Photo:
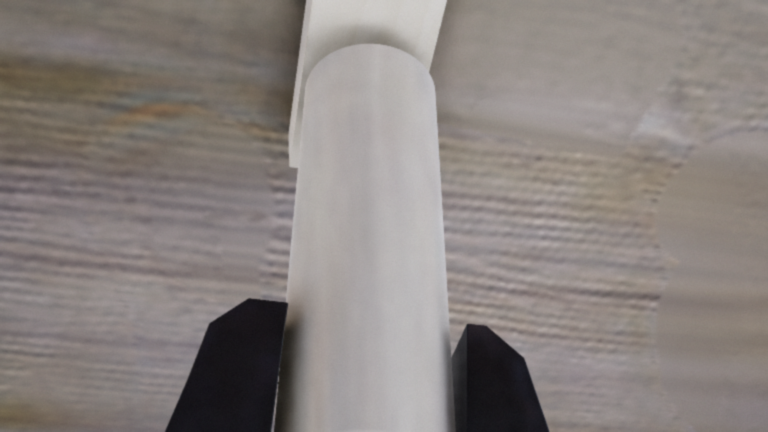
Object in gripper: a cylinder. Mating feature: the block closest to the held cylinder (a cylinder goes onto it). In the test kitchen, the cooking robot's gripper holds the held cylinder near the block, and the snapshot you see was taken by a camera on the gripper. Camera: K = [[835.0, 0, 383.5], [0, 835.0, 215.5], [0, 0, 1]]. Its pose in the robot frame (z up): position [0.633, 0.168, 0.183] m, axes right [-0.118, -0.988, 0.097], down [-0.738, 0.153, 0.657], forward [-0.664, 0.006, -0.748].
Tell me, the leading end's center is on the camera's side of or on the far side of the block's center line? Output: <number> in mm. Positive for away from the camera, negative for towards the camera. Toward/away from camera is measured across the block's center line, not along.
2.6
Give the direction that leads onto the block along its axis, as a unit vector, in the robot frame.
[0.00, 0.00, -1.00]
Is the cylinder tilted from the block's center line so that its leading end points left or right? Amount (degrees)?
7° right
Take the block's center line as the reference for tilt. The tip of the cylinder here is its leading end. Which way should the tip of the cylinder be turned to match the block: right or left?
Left
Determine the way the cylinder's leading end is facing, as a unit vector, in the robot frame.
[0.13, -0.12, -0.98]
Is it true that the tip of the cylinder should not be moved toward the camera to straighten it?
Yes
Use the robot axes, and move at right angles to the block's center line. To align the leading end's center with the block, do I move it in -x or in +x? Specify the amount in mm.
2.6 mm +x
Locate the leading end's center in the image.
(370, 95)
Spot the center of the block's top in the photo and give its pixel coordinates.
(366, 71)
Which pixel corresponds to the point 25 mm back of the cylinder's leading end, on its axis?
(368, 175)
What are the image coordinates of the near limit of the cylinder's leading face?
(361, 43)
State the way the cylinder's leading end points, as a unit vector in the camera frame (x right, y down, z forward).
[0.00, -0.76, 0.65]
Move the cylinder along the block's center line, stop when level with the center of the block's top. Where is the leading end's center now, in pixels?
(367, 80)
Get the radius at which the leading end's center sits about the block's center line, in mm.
2.6
